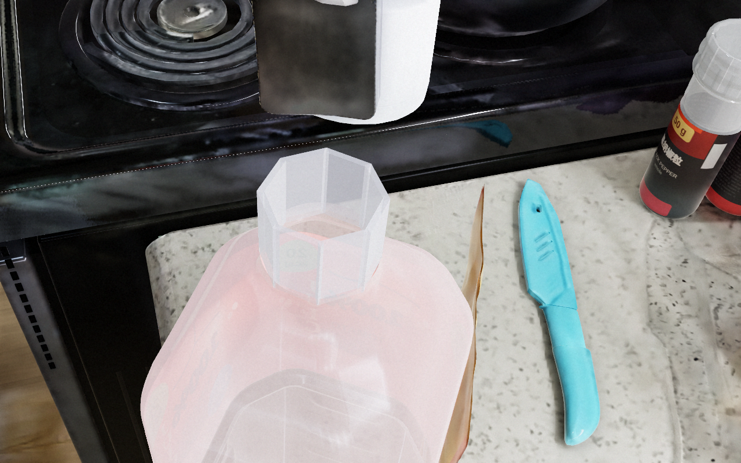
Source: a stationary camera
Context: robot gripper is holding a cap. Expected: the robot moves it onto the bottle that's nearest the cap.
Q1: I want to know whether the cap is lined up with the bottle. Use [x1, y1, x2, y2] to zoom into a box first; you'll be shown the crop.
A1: [160, 0, 520, 360]
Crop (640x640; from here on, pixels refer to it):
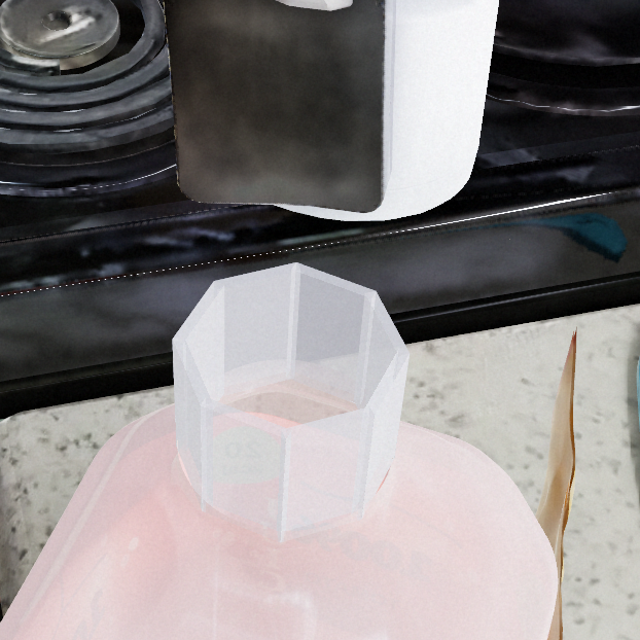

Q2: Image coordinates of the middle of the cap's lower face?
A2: [334, 138]

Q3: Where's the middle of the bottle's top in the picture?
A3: [291, 346]

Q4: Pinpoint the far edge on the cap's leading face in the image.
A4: [336, 66]

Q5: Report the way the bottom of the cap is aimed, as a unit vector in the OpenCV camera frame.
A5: [-0.15, 0.73, 0.67]

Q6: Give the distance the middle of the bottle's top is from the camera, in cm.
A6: 17.4 cm

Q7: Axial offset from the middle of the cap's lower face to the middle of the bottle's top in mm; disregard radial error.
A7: 16.9 mm

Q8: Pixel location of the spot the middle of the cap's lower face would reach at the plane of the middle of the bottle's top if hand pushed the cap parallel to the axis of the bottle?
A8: [326, 244]

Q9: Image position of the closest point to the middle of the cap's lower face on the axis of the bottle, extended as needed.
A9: [297, 240]

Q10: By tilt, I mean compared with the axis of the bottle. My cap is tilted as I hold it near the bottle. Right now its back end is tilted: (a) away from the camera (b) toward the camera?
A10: a

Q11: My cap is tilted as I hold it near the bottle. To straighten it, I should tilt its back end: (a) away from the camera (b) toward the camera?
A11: b

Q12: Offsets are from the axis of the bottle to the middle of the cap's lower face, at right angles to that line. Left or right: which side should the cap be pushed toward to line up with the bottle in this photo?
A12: left

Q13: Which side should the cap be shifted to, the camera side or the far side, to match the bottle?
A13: The camera side, 17.2 mm.

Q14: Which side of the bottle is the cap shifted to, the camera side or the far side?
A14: The far side, 17.2 mm.

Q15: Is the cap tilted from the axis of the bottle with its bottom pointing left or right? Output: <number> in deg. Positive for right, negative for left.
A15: -4.1

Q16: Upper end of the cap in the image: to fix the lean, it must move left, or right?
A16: left
